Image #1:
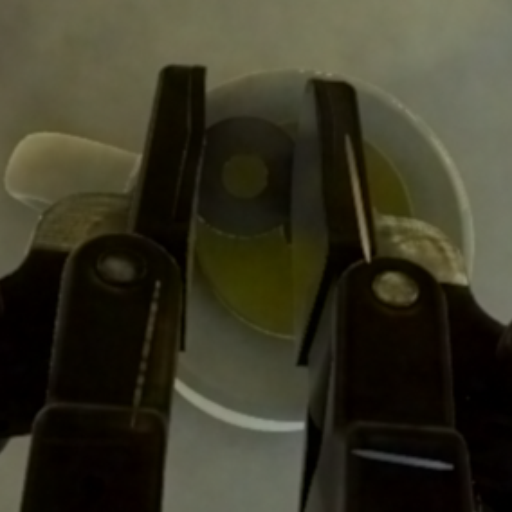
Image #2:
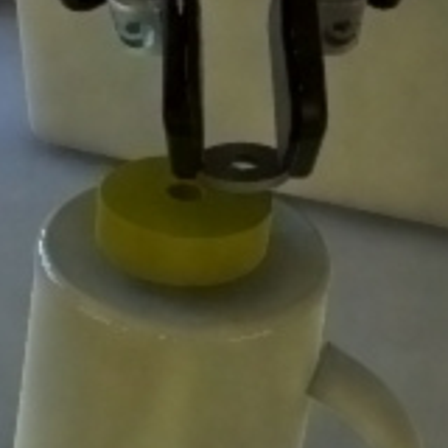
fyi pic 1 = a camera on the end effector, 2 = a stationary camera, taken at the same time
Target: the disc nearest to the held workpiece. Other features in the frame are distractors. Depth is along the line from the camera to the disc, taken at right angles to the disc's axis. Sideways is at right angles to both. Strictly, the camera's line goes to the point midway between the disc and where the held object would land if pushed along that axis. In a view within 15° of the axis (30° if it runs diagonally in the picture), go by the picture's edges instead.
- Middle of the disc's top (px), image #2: [186, 191]
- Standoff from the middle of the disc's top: 8.3 mm
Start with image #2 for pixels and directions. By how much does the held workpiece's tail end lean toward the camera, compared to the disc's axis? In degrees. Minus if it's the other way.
-1
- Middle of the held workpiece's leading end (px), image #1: [244, 177]
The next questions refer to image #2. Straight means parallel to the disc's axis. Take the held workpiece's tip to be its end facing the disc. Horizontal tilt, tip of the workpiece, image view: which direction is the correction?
Left
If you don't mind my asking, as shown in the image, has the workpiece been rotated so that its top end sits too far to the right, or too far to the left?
Its top end sits 5° too far to the left.
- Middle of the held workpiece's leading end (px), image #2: [242, 170]
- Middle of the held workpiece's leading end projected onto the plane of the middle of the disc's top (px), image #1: [244, 187]
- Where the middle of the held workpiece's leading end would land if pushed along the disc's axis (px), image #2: [237, 209]
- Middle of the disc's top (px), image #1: [305, 226]
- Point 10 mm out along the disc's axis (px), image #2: [189, 146]
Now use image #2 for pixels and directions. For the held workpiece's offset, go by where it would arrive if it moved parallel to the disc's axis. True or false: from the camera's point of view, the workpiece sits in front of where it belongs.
True
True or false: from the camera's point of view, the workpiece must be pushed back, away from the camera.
True
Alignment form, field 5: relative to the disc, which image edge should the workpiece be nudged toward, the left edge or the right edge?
Left edge
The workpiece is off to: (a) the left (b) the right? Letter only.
b
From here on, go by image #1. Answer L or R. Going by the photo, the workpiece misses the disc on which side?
L
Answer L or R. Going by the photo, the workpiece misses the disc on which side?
L
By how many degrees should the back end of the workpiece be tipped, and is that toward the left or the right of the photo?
5°, toward the left.
